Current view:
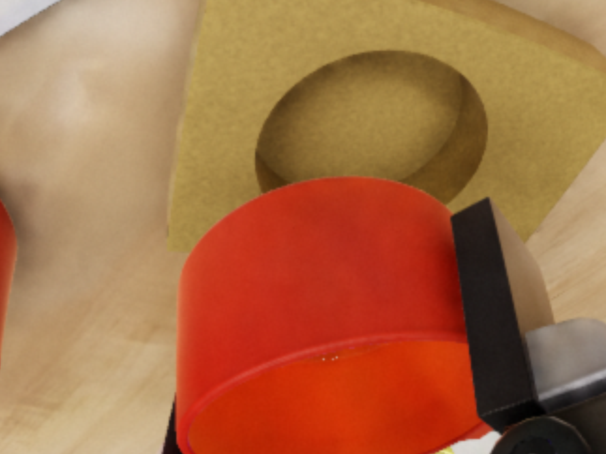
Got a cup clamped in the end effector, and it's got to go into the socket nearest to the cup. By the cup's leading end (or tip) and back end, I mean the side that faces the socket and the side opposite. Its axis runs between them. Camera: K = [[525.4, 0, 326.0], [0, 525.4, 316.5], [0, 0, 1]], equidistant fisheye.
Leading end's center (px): (325, 281)
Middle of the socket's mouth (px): (376, 156)
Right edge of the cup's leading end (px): (462, 242)
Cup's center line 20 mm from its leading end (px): (343, 364)
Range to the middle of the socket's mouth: 14.1 cm
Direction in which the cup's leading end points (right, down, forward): [-0.17, -0.82, 0.55]
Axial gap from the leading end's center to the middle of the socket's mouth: 38.9 mm
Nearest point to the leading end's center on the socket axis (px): (418, 268)
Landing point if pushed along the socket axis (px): (298, 165)

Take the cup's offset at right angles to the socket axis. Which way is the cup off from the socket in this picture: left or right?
left

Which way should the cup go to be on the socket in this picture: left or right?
right

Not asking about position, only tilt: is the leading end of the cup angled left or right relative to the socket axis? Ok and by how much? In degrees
0°
